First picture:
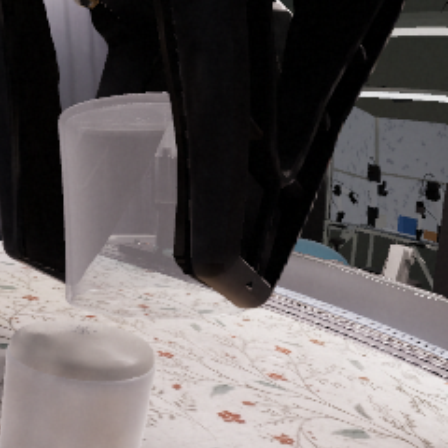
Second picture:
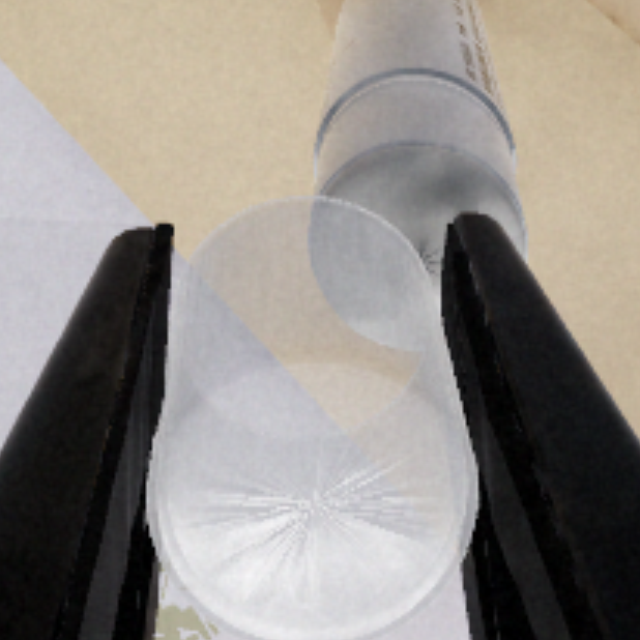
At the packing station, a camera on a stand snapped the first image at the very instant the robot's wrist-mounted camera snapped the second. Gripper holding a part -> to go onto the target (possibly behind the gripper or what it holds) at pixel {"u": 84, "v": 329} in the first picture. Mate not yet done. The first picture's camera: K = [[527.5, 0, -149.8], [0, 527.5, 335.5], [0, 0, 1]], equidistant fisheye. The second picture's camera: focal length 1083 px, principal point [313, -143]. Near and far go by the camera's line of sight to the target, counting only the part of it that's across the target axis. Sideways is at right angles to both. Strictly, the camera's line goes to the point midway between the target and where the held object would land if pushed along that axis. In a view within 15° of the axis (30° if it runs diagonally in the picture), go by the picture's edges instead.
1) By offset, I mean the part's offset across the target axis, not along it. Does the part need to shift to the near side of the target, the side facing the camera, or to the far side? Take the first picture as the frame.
far
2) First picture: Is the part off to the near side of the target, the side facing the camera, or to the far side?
near
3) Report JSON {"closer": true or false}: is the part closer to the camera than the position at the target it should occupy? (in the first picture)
{"closer": true}
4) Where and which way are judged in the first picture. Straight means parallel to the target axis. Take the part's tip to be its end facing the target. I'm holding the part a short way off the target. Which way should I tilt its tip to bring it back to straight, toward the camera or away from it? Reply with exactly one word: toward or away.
away
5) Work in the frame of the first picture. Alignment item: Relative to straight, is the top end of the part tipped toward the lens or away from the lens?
The top end is tipped 3° away from the lens.
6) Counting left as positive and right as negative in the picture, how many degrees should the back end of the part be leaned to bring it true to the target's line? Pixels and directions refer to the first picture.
-6°
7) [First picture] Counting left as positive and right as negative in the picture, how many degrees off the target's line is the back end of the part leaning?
6°
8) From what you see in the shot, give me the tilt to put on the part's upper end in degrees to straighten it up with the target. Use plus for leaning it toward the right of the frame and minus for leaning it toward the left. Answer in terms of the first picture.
6°
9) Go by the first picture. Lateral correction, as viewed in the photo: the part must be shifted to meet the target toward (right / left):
Left
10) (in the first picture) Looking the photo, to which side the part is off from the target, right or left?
Right
